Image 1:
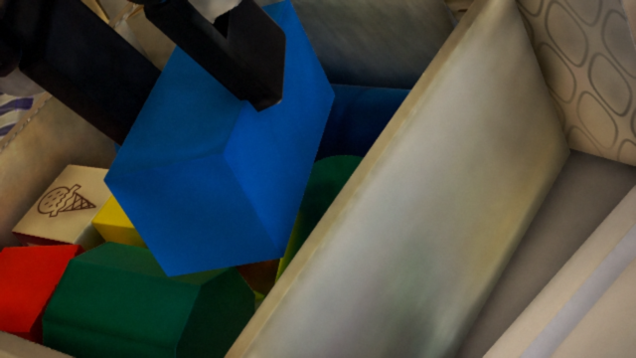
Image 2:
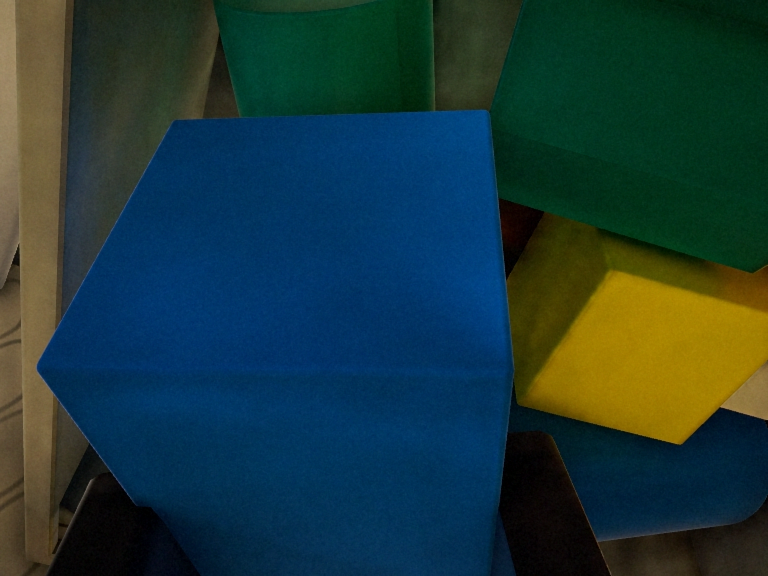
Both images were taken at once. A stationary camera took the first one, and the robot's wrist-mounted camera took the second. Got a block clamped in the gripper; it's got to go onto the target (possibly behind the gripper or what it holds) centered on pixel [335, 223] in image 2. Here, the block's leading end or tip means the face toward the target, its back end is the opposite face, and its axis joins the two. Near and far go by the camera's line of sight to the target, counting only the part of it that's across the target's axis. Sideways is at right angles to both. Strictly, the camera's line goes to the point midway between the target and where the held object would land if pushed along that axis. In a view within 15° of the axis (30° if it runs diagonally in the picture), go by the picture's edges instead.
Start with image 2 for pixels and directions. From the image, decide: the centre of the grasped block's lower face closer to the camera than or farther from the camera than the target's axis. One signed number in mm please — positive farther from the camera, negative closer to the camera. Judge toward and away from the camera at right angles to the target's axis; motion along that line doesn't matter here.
0
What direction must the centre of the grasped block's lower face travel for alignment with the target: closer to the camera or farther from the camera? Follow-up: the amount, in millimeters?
0 mm
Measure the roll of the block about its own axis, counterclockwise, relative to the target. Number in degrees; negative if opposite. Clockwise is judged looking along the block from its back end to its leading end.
-0.6
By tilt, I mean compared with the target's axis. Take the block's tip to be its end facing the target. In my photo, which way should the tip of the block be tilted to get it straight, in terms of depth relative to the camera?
Away from the camera
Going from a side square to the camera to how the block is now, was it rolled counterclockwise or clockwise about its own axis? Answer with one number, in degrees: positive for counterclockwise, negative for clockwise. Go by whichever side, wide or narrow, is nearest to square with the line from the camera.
+10.3
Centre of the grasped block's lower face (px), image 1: (257, 180)
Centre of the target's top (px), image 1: (312, 238)
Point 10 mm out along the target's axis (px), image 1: (295, 211)
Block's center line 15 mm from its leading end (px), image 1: (229, 131)
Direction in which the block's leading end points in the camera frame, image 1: [0.39, 0.75, 0.54]
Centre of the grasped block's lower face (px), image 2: (359, 327)
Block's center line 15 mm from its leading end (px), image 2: (346, 434)
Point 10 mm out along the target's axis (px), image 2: (326, 265)
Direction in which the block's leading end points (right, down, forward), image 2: [0.06, -0.71, 0.70]
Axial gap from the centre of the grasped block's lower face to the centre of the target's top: 21 mm
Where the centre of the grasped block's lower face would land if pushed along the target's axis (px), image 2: (372, 229)
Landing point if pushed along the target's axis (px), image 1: (294, 238)
